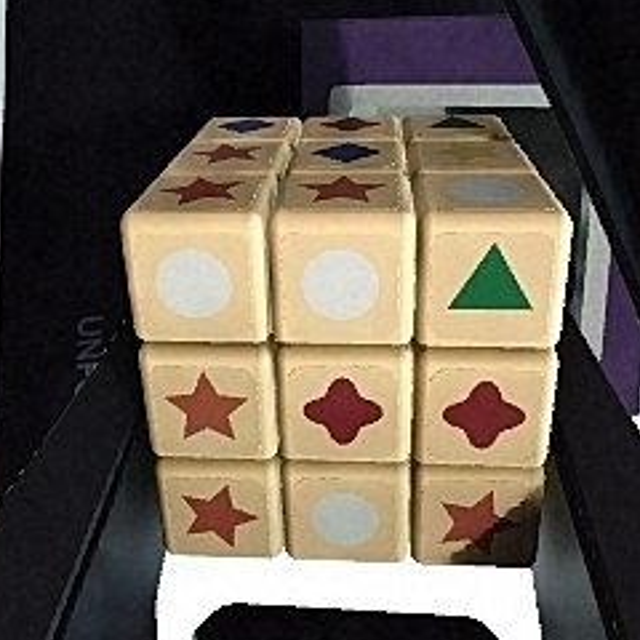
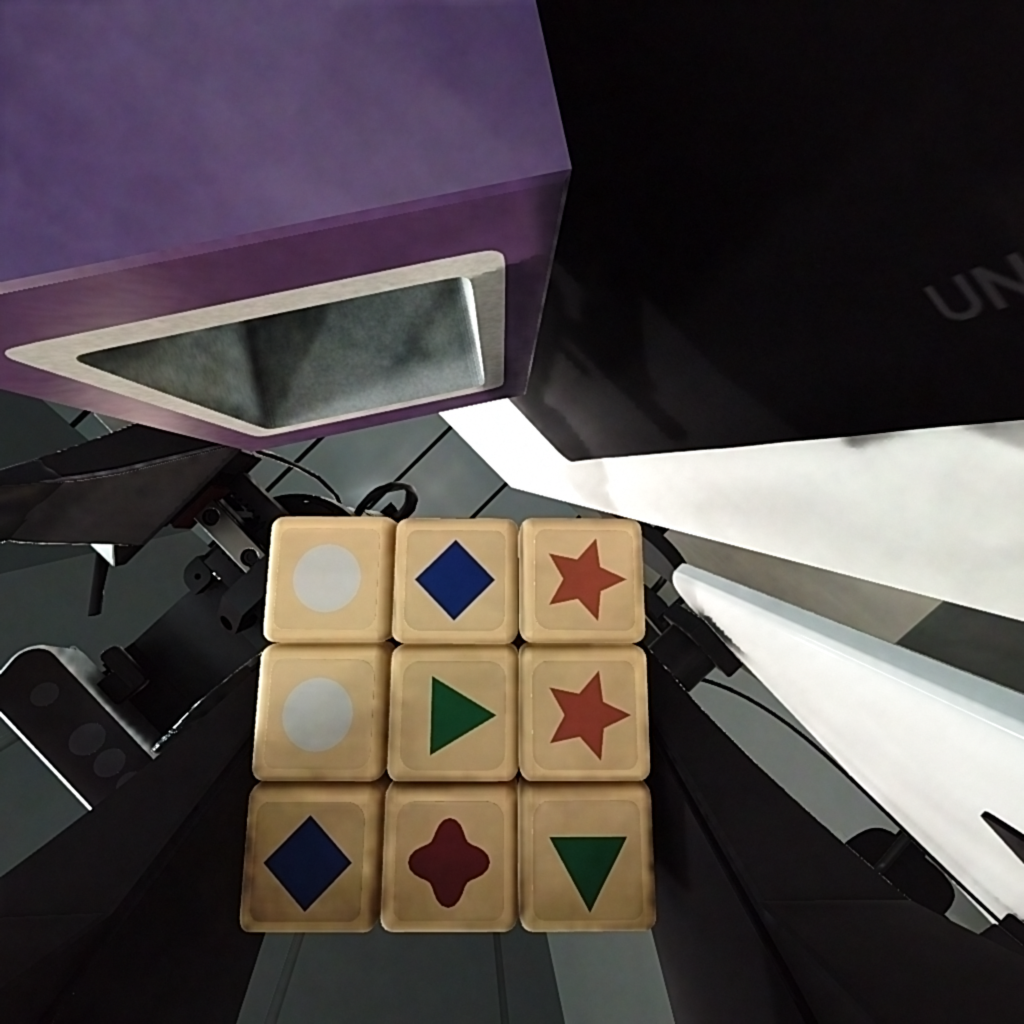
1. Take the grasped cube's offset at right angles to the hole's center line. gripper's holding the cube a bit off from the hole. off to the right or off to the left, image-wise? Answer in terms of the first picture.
to the left

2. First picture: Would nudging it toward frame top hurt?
Yes

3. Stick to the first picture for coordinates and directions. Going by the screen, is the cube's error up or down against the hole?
The error is up on the screen.

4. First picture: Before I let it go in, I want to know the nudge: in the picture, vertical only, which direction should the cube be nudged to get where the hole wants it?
Down

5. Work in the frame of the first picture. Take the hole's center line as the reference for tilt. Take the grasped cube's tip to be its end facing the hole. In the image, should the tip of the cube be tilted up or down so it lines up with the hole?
down

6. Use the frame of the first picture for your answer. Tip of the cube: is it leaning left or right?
Left.

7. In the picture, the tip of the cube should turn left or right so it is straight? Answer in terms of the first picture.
right

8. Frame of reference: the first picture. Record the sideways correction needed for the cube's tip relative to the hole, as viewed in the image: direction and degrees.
Right, 12°
